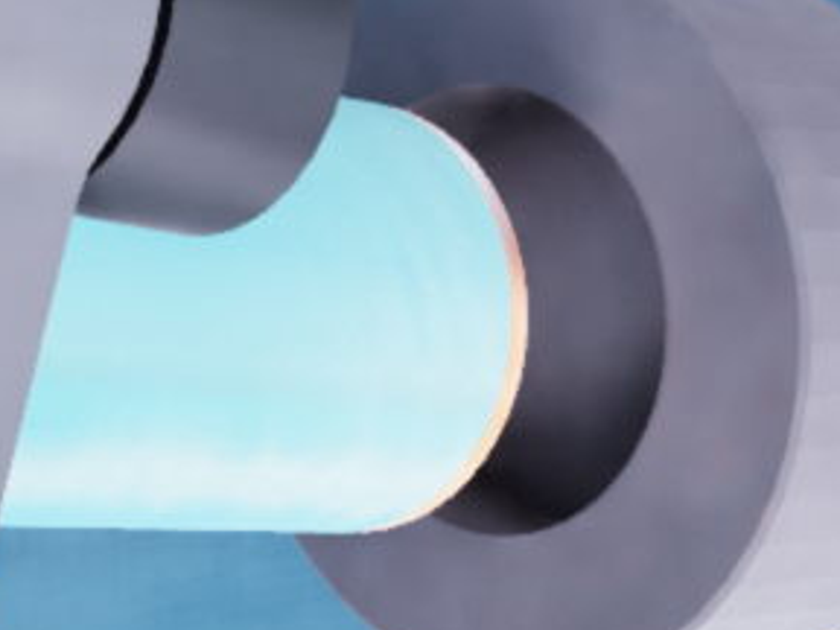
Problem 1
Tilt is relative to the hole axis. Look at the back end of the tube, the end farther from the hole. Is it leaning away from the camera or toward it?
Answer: Toward it
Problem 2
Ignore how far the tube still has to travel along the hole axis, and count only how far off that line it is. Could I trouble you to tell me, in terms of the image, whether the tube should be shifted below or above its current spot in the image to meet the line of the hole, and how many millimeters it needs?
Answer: Above, 0.6 mm
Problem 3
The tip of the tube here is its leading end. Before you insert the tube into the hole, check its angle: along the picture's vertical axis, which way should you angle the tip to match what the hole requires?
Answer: Up
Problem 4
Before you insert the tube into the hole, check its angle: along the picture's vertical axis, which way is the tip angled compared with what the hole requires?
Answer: Down
